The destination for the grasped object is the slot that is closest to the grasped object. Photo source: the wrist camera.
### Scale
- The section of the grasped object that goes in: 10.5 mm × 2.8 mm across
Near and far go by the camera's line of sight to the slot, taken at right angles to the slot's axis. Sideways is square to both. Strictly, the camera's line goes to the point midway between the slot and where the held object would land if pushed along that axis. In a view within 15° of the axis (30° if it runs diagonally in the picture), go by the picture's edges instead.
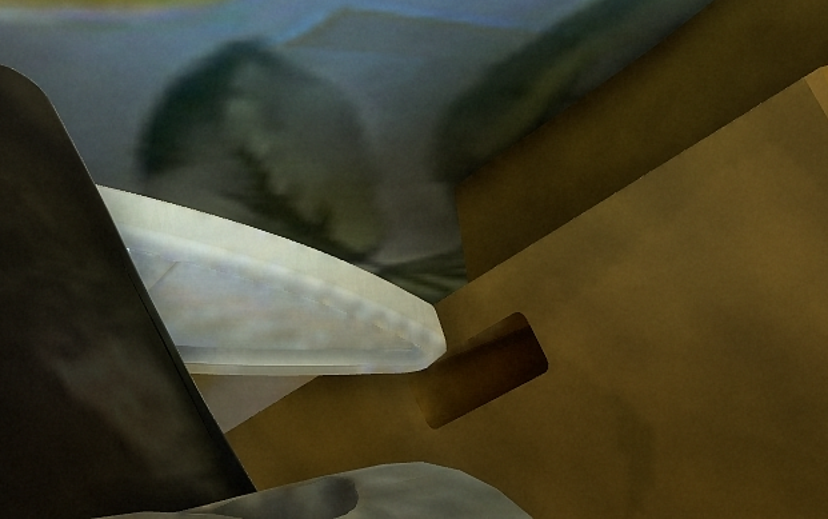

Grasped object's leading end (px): (432, 340)
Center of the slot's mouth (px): (474, 372)
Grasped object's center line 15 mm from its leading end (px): (226, 304)
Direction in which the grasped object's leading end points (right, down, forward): [0.81, 0.21, 0.55]
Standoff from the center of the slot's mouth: 3 mm
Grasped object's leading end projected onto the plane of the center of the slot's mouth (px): (465, 328)
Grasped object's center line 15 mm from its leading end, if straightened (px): (239, 414)
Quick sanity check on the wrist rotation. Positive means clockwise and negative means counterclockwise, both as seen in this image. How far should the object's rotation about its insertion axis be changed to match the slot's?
10°
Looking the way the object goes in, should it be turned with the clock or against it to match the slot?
With it
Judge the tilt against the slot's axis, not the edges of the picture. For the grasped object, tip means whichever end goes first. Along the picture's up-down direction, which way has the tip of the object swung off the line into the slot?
Downward
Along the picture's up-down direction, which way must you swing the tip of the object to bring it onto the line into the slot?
Upward
